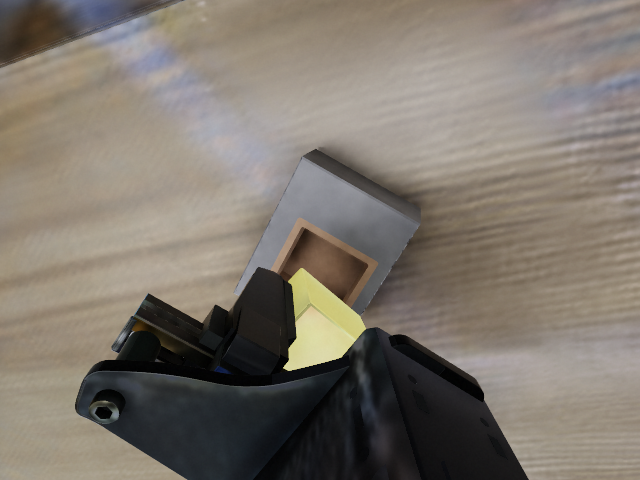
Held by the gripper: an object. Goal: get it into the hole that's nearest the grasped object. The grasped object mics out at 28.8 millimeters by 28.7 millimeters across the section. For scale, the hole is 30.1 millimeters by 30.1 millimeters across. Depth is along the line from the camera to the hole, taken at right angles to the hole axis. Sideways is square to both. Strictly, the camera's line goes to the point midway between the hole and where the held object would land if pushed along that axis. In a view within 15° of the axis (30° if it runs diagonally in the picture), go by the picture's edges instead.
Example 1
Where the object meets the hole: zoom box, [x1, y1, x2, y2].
[230, 180, 450, 400]
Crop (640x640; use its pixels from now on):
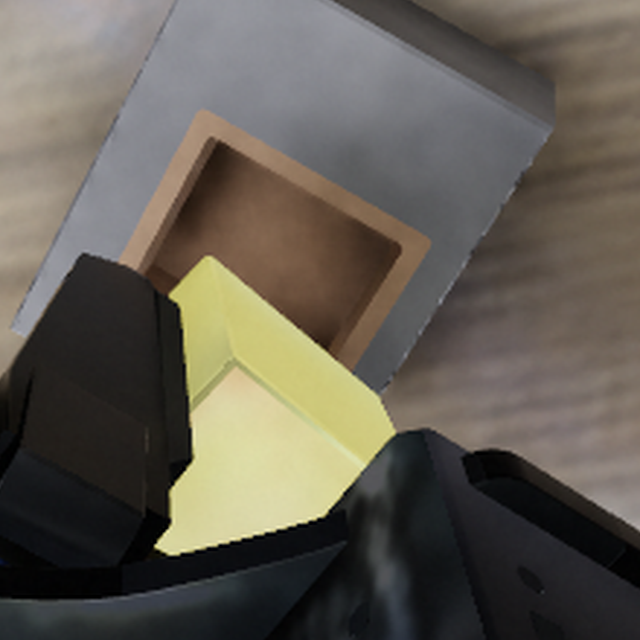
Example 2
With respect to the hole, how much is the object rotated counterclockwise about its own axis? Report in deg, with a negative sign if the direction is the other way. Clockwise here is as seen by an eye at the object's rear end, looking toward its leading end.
-15
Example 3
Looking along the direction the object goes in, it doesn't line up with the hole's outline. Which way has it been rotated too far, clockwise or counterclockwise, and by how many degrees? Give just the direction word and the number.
clockwise 15
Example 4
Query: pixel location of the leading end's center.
(215, 411)
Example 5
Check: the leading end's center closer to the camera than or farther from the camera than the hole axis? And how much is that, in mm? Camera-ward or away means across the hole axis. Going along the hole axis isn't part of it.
Farther, 5.1 mm
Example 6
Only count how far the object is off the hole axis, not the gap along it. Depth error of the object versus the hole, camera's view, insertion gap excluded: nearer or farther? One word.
farther
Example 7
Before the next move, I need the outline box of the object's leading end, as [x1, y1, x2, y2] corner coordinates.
[44, 251, 381, 562]
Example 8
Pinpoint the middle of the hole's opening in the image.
(255, 279)
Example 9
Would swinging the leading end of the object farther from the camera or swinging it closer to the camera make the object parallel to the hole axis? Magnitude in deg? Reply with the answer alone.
Closer, 11°
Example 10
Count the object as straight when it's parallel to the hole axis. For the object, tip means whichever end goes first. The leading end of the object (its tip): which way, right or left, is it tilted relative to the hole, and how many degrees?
Left, 16°
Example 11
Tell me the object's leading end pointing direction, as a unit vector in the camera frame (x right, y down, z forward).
[-0.12, -0.26, 0.96]
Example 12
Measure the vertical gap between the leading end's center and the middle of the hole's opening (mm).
27.4 mm
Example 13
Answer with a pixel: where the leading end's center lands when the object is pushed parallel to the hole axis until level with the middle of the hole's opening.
(261, 320)
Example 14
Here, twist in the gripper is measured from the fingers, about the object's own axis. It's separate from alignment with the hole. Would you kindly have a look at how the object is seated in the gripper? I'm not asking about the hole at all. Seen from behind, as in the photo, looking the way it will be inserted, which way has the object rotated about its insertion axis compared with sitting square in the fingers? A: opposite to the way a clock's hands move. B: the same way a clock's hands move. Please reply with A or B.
B
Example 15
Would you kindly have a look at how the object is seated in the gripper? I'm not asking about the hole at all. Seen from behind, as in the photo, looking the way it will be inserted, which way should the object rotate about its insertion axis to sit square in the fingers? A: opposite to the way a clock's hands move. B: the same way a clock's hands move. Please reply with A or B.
A
